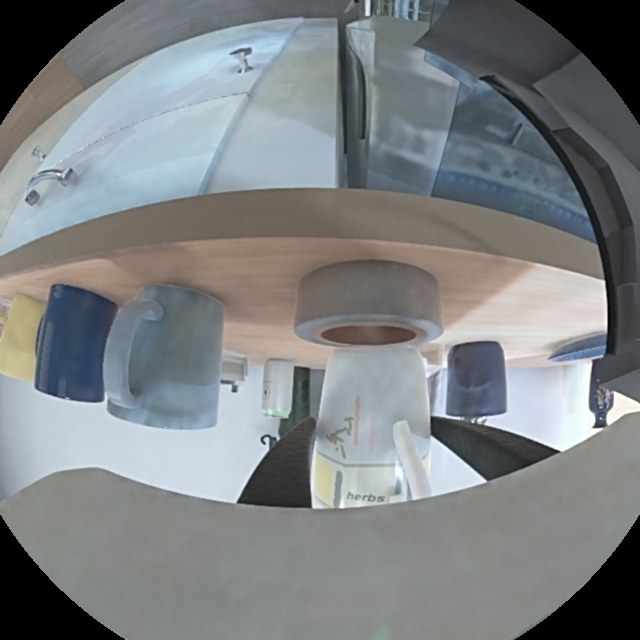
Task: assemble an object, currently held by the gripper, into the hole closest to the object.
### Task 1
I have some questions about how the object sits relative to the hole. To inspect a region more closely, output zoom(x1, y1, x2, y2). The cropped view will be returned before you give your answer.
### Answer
zoom(220, 290, 500, 570)
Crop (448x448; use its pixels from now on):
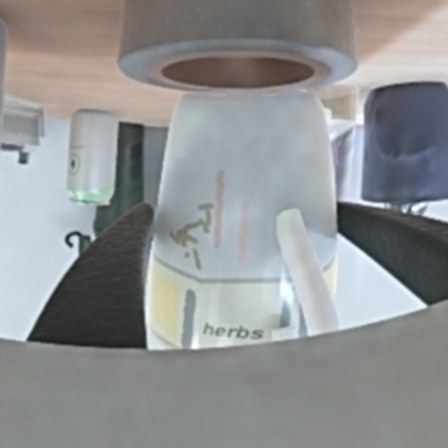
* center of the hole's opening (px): (237, 75)
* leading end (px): (249, 92)
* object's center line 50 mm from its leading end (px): (245, 229)
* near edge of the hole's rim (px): (236, 55)
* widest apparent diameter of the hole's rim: 154 px
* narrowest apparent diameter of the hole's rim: 33 px
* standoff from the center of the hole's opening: 8 mm
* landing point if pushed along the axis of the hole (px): (249, 70)
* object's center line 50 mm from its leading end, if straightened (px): (244, 237)
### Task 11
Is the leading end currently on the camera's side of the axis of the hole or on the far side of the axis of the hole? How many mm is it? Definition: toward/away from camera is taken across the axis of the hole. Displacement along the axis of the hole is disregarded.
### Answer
Unclear from this view: somewhere between 16 mm to the camera's side and 3 mm to the camera's side. I'd look again from closer, or from another side.
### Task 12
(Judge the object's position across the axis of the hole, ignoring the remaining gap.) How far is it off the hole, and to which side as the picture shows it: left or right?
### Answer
4 mm to the right
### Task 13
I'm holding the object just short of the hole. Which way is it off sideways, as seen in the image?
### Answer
Right.
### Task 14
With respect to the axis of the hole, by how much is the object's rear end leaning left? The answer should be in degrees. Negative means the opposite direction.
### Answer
-0.4
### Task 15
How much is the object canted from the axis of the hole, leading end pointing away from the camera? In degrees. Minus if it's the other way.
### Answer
-11.9
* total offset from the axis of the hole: 8 mm
